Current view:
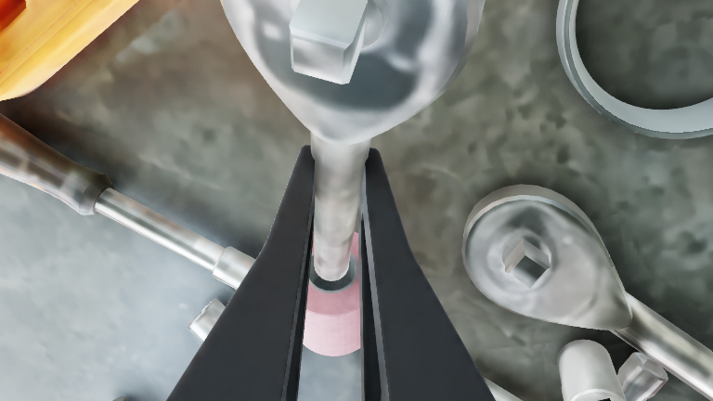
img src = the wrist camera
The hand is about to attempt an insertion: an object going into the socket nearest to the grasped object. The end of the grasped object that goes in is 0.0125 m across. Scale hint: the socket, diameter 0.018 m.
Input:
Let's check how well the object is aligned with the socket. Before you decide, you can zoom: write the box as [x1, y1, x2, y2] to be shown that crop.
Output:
[280, 170, 410, 300]
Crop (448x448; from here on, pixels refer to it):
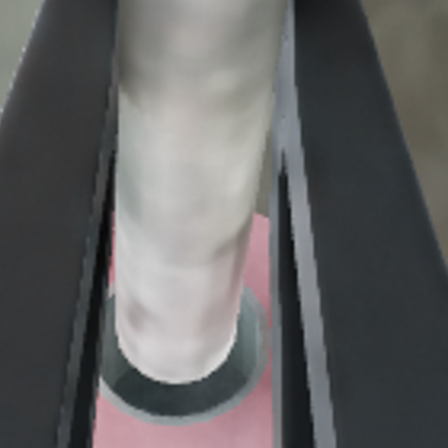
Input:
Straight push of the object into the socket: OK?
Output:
Not yet. Swing the object's tail end 3° left and 10° away from the camera, pivoting on its leading end. Then guide it straight in.
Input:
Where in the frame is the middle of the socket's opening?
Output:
(176, 340)
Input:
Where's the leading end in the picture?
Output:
(175, 330)
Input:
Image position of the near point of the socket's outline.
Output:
(181, 417)
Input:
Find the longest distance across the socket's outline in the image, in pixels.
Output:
169
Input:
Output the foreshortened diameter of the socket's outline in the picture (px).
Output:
147
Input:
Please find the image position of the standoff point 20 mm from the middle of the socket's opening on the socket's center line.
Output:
(169, 242)
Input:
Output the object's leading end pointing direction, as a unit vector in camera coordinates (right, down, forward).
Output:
[-0.07, 0.43, 0.90]
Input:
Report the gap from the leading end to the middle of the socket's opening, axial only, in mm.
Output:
2.7
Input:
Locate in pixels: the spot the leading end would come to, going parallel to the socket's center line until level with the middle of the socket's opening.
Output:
(176, 342)
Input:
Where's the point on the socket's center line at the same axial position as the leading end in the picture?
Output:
(175, 327)
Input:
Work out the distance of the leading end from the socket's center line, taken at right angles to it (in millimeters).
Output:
0.3
